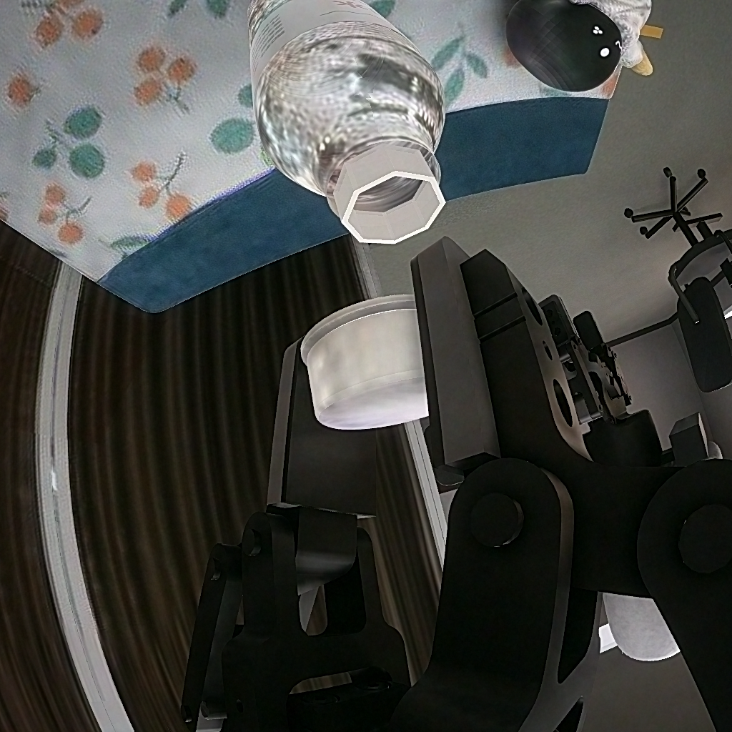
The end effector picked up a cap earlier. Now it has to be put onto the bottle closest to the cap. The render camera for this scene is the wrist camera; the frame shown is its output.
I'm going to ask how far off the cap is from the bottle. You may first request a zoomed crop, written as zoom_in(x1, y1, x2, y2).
zoom_in(120, 130, 490, 500)
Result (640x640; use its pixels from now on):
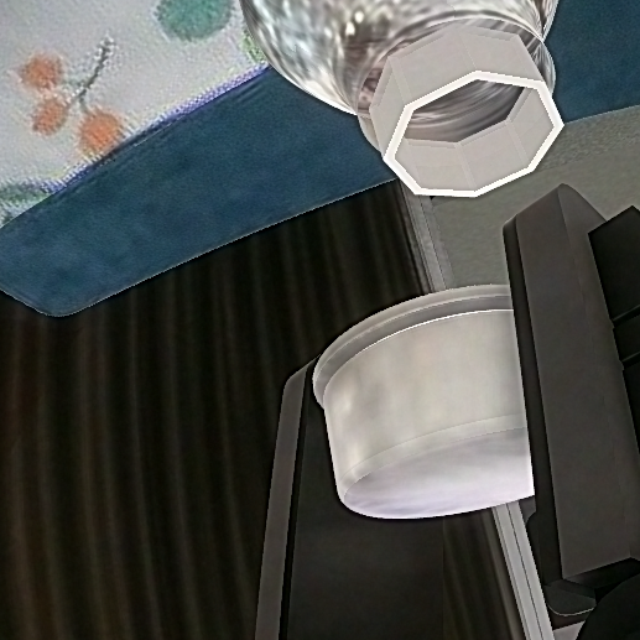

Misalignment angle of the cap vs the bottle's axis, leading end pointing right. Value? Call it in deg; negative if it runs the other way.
2

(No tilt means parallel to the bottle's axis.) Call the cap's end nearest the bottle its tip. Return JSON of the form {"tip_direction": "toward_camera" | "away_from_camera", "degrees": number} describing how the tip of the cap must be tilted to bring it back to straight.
{"tip_direction": "toward_camera", "degrees": 2}

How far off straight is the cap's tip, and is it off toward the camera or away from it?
2°, away from the camera
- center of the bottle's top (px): (475, 140)
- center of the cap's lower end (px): (454, 362)
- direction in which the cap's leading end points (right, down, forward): [-0.19, -0.91, 0.36]
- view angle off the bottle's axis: 49°
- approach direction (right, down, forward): [-0.24, -0.91, 0.33]
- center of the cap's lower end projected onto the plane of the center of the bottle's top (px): (393, 155)
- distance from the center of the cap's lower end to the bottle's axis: 12 mm
